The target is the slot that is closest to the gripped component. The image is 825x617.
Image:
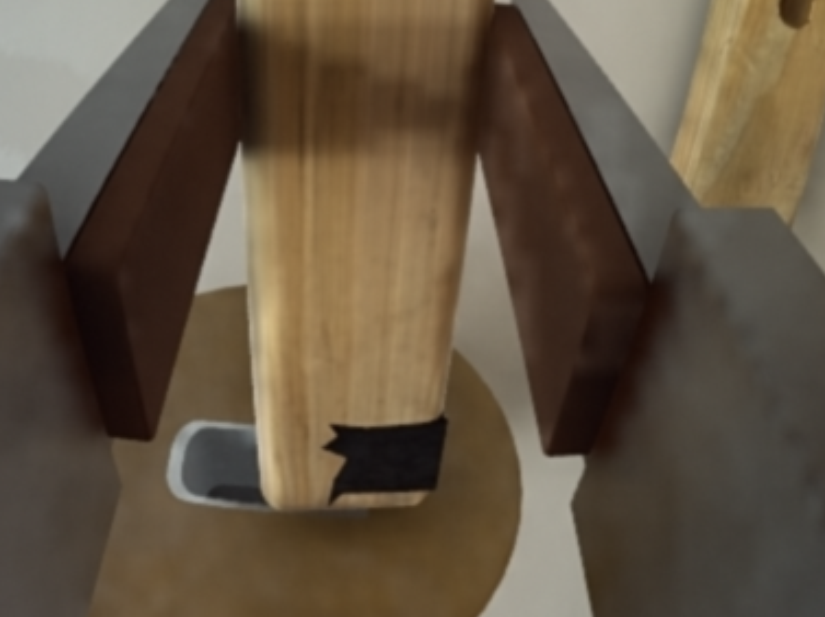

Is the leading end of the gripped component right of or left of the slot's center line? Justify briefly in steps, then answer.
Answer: Leading end at (345, 486), slot at (269, 466)
Gap along the axis ≈ 7.4 mm
Pushed straight in, it lands at (344, 505)
Its miss has a component of 73.2 px right
Scale that way ≈ 6.04 px/mm
Offset = 73.2 / 6.04 = 12.1 mm
So: Right

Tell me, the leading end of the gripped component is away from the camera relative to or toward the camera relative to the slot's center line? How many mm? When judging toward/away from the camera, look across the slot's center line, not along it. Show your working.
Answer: Leading end at (345, 486), slot at (269, 466)
Gap along the axis ≈ 7.4 mm
Pushed straight in, it lands at (344, 505)
Its miss has a component of 41.4 px toward the camera
Scale that way ≈ 5.21 px/mm
Offset = 41.4 / 5.21 = 7.9 mm
So: Toward, 7.9 mm

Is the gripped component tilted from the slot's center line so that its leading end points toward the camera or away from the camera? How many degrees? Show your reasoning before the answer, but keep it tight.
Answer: Leading end at (345, 486)
50 mm back along its center line: (356, 224)
If it were straight, that would be at (354, 279)
The difference has a component of 60.3 px away from the camera
At about 6.5 px/mm, that's 60.3 / 6.5 = 9.3 mm
Its rear end leans asin(9.3 / 50) = 11° that way, so its leading end points toward the camera
So: Toward, 11 deg

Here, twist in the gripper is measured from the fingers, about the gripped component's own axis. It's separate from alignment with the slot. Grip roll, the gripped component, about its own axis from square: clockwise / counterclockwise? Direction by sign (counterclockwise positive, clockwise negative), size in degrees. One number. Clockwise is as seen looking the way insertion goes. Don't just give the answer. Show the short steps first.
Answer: Across its leading end, its midline runs from (263, 488) to (426, 482)
Square in the fingers, that would run from (263, 482) to (427, 488)
So it's rolled about 6° counterclockwise
So: 6

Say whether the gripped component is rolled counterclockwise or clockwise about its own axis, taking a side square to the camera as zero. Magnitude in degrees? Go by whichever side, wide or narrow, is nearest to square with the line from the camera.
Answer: Counterclockwise, 6 deg

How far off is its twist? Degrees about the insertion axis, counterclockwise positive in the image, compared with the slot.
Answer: +7

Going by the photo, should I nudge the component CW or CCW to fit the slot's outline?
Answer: Nudge it 7° CW.

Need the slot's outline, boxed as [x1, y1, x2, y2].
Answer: [180, 427, 357, 510]

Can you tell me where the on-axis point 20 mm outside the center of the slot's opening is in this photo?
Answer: (261, 406)
